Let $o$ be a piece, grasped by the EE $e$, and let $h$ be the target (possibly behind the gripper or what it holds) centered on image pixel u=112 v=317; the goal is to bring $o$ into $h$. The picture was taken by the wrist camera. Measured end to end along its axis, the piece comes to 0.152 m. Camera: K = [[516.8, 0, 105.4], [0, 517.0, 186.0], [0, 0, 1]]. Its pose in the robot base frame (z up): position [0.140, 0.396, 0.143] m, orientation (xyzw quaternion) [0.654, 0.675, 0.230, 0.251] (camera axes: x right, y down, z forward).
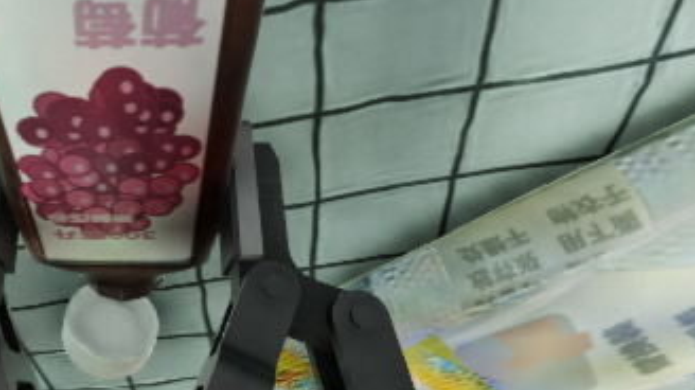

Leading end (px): [124, 261]
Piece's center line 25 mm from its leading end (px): [121, 224]
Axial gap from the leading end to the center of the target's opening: 30 mm
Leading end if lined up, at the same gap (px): [126, 268]
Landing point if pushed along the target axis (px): [110, 310]
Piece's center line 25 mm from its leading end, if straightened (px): [137, 211]

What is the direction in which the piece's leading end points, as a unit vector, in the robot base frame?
[0.97, 0.07, -0.23]

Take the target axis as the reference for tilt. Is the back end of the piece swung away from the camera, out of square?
No

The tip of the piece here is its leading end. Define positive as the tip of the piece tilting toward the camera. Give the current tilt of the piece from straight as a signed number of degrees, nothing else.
-15.6

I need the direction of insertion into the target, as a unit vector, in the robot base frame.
[0.99, -0.14, 0.00]

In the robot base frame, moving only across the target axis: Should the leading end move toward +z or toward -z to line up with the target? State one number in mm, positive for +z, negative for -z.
3

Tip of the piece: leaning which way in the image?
Right

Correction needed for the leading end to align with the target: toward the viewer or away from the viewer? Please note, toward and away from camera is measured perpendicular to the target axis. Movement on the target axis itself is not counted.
Toward

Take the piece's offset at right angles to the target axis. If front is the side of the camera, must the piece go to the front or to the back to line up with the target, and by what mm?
To the front, 3 mm.

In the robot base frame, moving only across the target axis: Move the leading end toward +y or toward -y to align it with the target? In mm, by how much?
+y, 1 mm

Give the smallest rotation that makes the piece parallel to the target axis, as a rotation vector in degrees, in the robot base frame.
[-2, -13, -12]
